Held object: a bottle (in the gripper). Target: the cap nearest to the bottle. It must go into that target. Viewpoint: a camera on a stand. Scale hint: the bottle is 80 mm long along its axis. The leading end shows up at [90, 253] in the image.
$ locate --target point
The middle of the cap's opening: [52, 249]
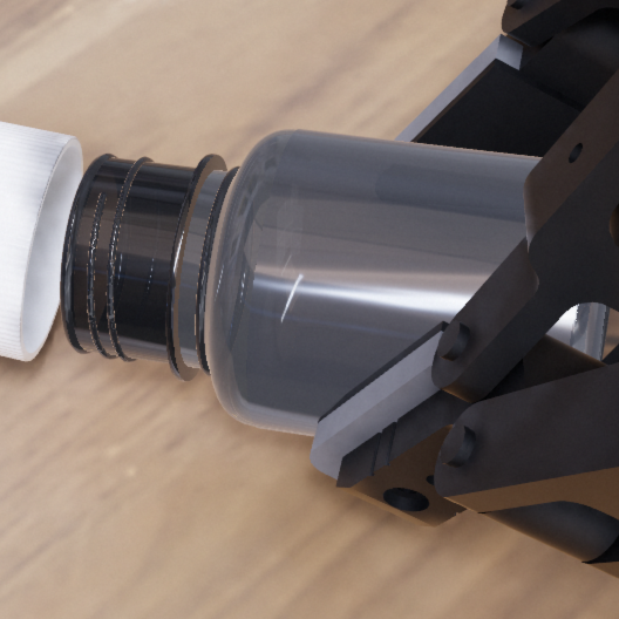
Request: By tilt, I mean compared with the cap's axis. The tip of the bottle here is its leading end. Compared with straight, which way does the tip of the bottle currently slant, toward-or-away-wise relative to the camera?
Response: Away from the camera
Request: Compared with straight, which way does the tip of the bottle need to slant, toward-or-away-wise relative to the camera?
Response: Toward the camera
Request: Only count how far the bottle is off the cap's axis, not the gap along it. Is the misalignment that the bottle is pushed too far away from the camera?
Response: Yes
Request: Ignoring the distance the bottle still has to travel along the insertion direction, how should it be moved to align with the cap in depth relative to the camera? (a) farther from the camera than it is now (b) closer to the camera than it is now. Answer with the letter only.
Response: b
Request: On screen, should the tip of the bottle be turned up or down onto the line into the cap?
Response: up
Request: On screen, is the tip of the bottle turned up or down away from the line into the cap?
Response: down
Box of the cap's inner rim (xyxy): [22, 146, 80, 351]
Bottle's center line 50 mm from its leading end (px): [401, 294]
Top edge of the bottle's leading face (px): [104, 153]
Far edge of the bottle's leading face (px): [117, 258]
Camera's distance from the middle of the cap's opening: 25.7 cm
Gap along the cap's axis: 6 mm
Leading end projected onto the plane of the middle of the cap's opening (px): [57, 246]
